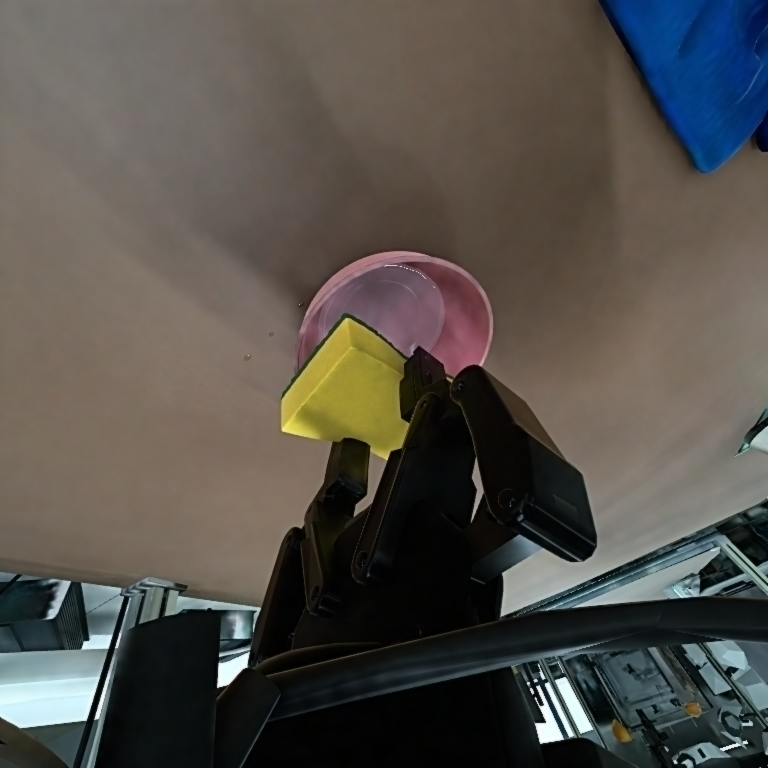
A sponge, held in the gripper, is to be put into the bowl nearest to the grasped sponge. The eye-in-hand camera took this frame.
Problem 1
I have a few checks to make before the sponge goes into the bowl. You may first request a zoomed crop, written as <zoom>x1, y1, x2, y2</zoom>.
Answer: <zoom>230, 160, 630, 560</zoom>
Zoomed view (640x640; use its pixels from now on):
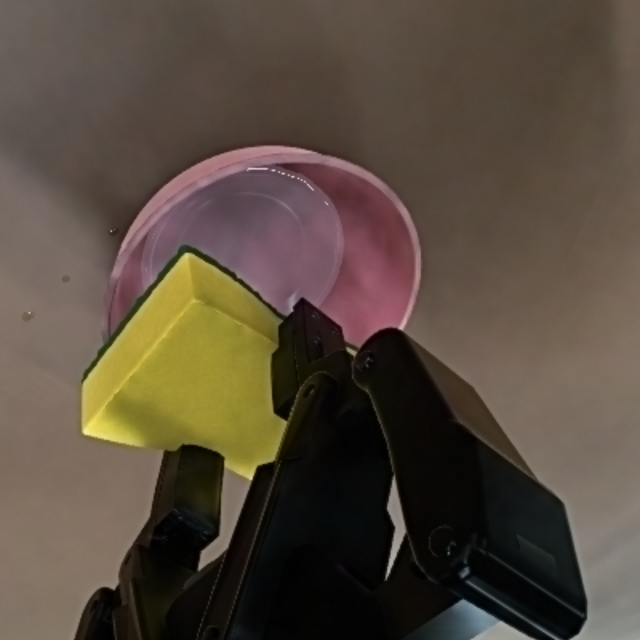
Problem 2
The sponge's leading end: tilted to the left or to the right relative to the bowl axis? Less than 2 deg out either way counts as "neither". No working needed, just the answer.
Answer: Right
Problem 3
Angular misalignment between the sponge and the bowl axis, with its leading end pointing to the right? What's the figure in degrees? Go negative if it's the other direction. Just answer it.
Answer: 3
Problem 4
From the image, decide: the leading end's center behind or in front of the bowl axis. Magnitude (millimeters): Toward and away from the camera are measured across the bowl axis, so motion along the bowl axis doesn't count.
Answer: Behind, 4 mm
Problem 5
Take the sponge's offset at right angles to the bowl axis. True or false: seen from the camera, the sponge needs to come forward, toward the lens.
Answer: True
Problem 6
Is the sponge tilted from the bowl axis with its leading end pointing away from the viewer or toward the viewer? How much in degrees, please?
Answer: Toward, 3 deg
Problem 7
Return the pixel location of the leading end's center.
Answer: (235, 360)
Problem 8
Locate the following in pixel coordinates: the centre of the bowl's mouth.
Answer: (270, 319)
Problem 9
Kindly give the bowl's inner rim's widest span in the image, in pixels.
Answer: 318 px
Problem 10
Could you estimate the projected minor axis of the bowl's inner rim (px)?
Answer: 245 px
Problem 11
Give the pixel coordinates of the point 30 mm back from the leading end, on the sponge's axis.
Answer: (251, 417)
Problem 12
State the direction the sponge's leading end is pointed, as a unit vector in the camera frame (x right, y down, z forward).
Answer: [-0.21, -0.69, 0.69]
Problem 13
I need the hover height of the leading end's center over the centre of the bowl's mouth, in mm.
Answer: 11 mm
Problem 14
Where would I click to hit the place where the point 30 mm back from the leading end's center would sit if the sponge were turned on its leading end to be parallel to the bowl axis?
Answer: (254, 413)
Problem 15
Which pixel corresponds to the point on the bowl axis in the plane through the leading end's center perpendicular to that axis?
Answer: (277, 335)
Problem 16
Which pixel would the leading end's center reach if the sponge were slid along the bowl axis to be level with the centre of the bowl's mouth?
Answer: (229, 343)
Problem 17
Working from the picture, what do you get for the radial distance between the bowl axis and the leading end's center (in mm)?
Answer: 20 mm
